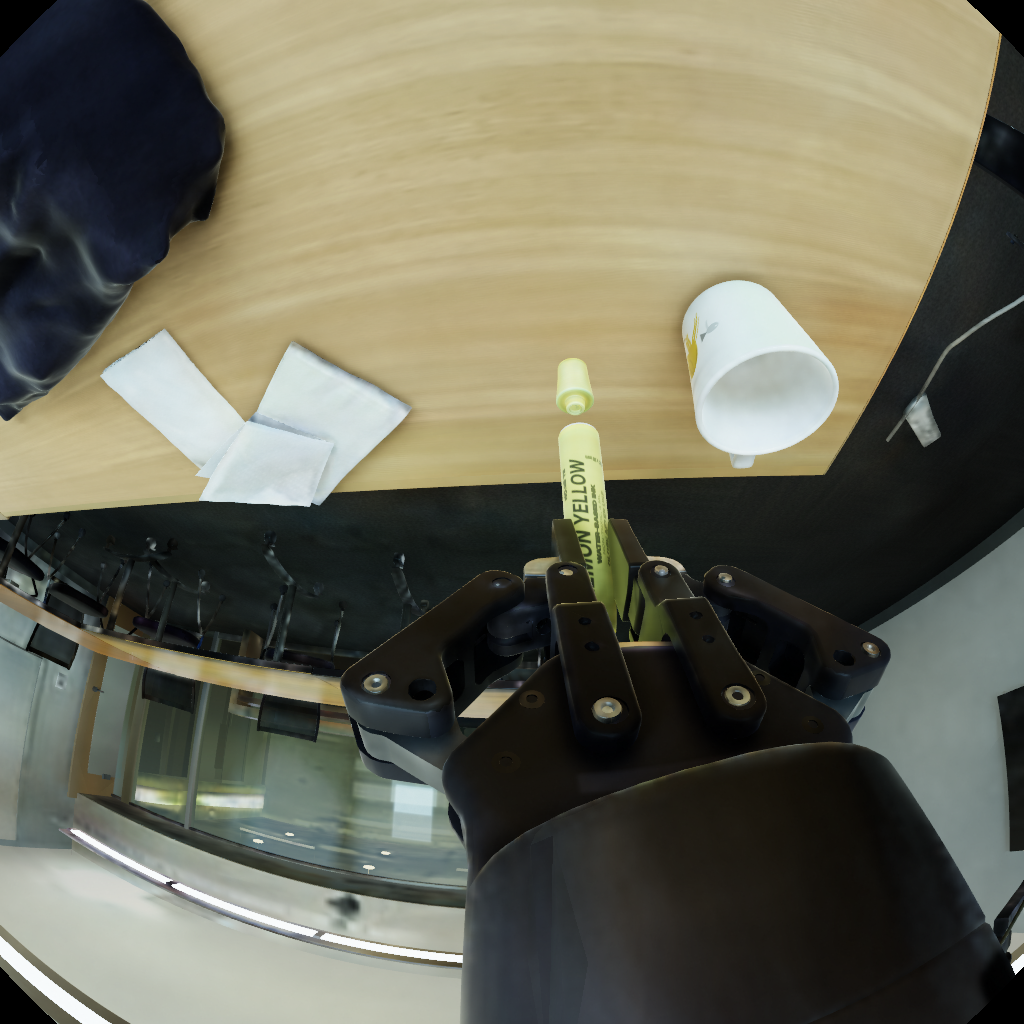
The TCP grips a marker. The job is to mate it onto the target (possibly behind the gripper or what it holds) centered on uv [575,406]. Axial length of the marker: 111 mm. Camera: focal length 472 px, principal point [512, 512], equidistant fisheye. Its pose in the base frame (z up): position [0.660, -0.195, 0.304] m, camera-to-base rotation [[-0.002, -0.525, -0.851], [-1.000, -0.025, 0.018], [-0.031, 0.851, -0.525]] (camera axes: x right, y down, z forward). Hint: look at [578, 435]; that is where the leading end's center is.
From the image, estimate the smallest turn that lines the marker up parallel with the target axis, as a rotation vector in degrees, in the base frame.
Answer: [-1, -2, 0]
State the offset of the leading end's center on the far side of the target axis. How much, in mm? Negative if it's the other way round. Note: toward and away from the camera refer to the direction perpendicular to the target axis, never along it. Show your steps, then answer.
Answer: Leading end at [578, 435], target at [575, 406]
Gap along the axis ≈ 20.6 mm
Pushed straight on, it lands at [575, 403]
Its miss has a component of 3.6 px to the near side
Scale that way ≈ 1.46 px/mm
Offset = 3.6 / 1.46 = 2.5 mm
Answer: -2.5
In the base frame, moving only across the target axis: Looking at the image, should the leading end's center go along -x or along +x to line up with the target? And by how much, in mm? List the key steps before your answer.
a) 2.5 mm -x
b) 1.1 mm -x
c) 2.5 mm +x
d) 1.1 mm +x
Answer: Move right ≈ -0.4 mm, along [0.15, -0.99, 0.00]
Move to the far side ≈ 2.5 mm, along [-0.99, -0.15, 0.00]
x: -0.4 × 0.15 + 2.5 × -0.99 = -2.5 mm
Answer: a
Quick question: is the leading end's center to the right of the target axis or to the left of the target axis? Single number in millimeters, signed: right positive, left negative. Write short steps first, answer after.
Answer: Leading end at [578, 435], target at [575, 406]
Gap along the axis ≈ 20.6 mm
Pushed straight on, it lands at [575, 403]
Its miss has a component of 0.7 px right
Scale that way ≈ 2.08 px/mm
Offset = 0.7 / 2.08 = 0.3 mm
Answer: +0.3
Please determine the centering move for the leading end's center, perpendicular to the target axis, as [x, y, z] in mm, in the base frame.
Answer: [-2.5, 0.0, 0.0]
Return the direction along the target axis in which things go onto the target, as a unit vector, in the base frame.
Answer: [0.00, 0.00, -1.00]
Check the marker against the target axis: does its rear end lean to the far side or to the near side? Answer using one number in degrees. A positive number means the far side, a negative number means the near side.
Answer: -1
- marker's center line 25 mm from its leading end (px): [582, 479]
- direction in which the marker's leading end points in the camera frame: [0.01, -0.84, 0.55]
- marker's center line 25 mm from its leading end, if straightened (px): [581, 480]
